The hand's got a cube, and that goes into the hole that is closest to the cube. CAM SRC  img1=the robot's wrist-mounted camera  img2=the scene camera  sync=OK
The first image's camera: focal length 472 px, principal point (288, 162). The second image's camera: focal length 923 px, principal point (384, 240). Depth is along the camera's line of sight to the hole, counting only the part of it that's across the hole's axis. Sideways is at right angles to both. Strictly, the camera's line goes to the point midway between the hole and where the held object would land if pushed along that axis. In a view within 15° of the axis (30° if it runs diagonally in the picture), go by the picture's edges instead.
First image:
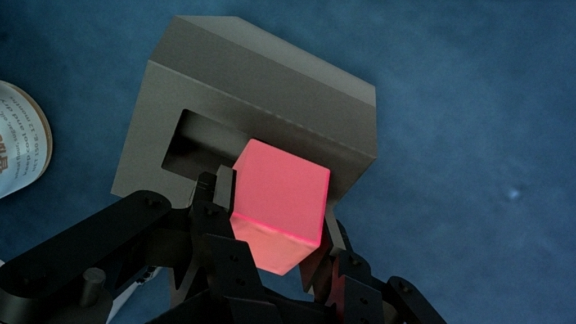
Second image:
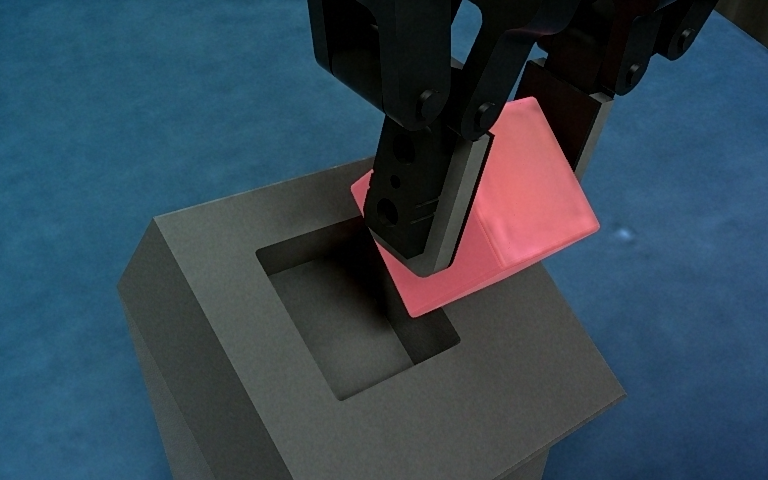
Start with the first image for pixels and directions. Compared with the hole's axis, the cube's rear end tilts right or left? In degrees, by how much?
left, 0.9°

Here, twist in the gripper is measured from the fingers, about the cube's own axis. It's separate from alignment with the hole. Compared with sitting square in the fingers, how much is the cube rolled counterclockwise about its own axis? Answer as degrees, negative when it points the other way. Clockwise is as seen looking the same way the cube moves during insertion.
-0.7

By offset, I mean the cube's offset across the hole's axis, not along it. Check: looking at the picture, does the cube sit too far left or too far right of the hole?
Too far right

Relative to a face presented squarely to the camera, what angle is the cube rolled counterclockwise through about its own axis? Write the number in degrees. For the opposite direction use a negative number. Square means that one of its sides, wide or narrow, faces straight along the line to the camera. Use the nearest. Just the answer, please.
-15.4

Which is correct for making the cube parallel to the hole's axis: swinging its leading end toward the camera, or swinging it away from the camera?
away
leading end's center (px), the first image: (275, 174)
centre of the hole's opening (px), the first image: (214, 157)
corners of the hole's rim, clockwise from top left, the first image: (183, 107), (274, 145), (241, 198), (160, 167)
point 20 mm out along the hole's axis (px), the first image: (204, 191)
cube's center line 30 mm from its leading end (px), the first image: (262, 235)
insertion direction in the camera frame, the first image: [0.11, -0.70, 0.70]
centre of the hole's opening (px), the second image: (361, 298)
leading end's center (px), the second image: (429, 234)
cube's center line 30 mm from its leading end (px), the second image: (504, 186)
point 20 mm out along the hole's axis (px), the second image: (401, 258)
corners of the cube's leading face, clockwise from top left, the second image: (347, 187), (447, 157), (506, 278), (409, 320)
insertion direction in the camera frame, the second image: [-0.46, 0.49, 0.74]
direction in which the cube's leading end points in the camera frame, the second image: [-0.54, 0.36, 0.76]
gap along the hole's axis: 3.6 mm
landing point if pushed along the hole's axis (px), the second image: (422, 241)
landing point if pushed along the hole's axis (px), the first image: (276, 168)

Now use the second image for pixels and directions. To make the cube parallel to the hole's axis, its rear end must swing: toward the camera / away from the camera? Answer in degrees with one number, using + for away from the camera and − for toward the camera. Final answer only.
2.0
